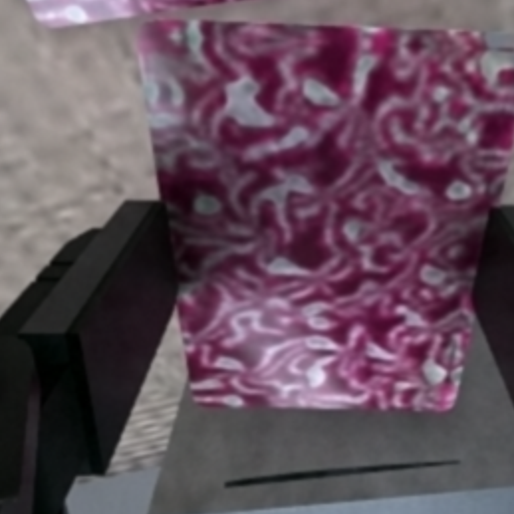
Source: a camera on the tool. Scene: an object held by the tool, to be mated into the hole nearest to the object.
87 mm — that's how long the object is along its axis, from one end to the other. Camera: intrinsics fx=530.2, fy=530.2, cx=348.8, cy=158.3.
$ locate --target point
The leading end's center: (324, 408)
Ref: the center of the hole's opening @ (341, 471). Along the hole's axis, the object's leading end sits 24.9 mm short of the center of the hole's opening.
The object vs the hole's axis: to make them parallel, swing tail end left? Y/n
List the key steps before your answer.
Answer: Leading end at (324, 408)
50 mm back along its center line: (330, 232)
If it were straight, that would be at (279, 234)
The difference has a component of 50.0 px right
At about 5.59 px/mm, that's 50.0 / 5.59 = 8.9 mm
Its tail end leans asin(8.9 / 50) = 10° that way, so its leading end points left
Answer: Yes
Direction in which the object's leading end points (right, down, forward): [-0.05, 0.87, 0.50]
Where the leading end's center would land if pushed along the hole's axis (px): (340, 470)
